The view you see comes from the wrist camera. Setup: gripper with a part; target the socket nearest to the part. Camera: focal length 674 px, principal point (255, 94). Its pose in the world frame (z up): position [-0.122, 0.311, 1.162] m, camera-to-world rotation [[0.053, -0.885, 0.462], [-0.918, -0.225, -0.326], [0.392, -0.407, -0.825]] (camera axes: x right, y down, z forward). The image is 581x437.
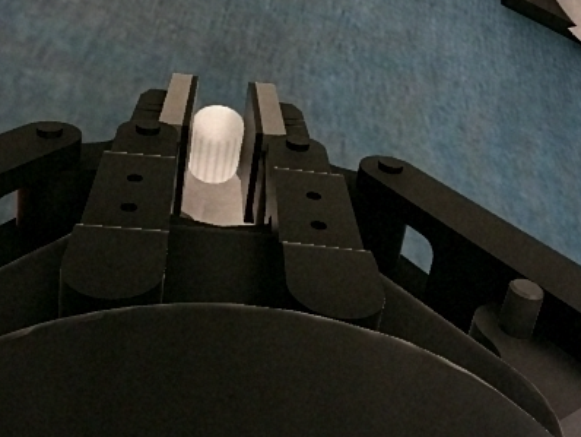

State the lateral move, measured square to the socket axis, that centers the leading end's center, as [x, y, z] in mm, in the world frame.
[1.7, 8.8, -3.0]

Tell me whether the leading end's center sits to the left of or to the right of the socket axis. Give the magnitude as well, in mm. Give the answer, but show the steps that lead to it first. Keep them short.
Leading end at (212, 166), socket at (173, 206)
Gap along the axis ≈ 19.0 mm
Pushed straight in, it lands at (203, 213)
Its miss has a component of 31.7 px right
Scale that way ≈ 3.4 px/mm
Offset = 31.7 / 3.4 = 9.3 mm
Final answer: right, 9.3 mm

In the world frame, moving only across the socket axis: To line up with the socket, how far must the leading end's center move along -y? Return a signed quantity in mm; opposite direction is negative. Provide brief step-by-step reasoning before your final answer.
Move right ≈ -9.3 mm, along [-0.05, -0.96, 0.26]
Move to the far side ≈ 1.3 mm, along [0.90, -0.16, -0.41]
y: -9.3 × -0.96 + 1.3 × -0.16 = 8.7 mm
Final answer: -8.7

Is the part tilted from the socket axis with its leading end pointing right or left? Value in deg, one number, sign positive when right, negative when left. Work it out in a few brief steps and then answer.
Leading end at (212, 166)
10 mm back along its center line: (215, 142)
If it were straight, that would be at (217, 139)
The difference has a component of 0.8 px left
At about 3.72 px/mm, that's 0.8 / 3.72 = 0.2 mm
Its rear end leans asin(0.2 / 10) = 1° that way, so its leading end points right
Final answer: 1

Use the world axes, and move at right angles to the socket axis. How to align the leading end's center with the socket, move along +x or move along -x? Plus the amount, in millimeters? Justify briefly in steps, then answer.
Move right ≈ -9.3 mm, along [-0.05, -0.96, 0.26]
Move to the far side ≈ 1.3 mm, along [0.90, -0.16, -0.41]
x: -9.3 × -0.05 + 1.3 × 0.9 = 1.6 mm
Final answer: +x, 1.6 mm

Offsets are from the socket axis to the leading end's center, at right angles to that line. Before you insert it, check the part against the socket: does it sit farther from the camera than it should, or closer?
Closer

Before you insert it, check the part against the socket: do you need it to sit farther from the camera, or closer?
Farther

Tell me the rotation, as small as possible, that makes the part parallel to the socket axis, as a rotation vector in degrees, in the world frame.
[1, 6, -2]

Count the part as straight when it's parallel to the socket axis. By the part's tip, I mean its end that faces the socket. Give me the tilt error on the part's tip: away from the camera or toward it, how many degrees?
Away from the camera, 6°

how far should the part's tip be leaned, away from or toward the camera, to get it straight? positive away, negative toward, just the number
-6°

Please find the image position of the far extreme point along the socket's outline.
(177, 184)

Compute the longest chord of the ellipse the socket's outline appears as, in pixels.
62 px

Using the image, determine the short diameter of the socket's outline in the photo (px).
46 px

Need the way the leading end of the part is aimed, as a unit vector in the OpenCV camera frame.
[-0.14, 0.72, 0.68]

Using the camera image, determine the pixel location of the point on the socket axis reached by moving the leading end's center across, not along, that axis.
(179, 158)
